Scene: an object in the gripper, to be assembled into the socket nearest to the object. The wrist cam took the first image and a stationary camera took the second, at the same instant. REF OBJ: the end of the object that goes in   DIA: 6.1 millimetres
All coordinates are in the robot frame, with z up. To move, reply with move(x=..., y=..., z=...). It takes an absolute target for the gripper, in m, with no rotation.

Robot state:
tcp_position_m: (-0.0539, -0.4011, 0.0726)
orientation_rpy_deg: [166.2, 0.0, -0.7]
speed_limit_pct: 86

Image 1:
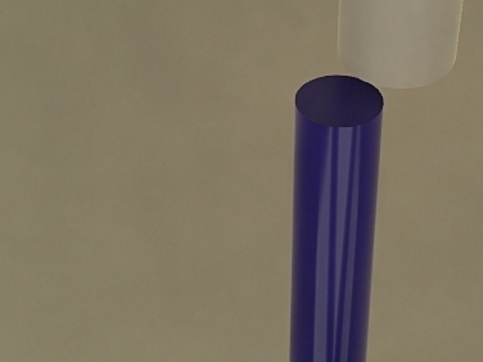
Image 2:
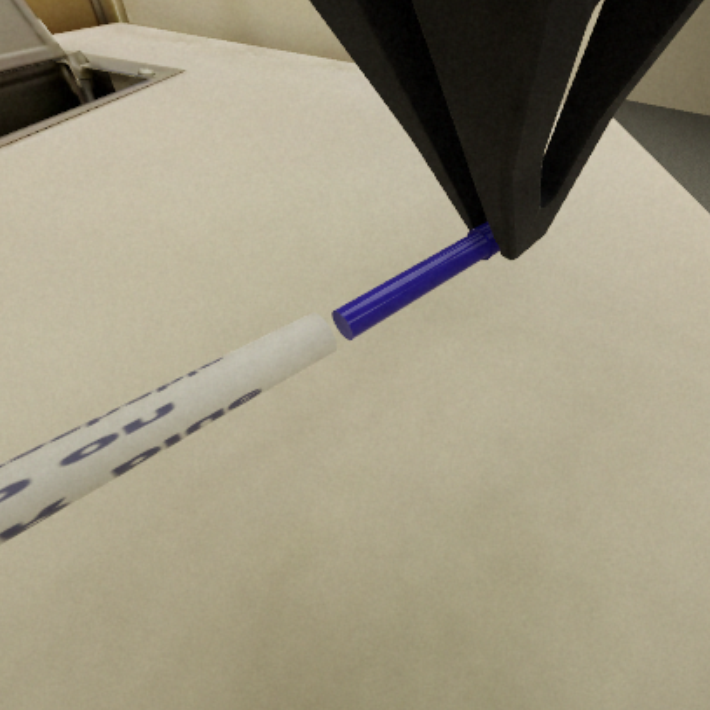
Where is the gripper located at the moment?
(-0.0539, -0.4011, 0.0726)
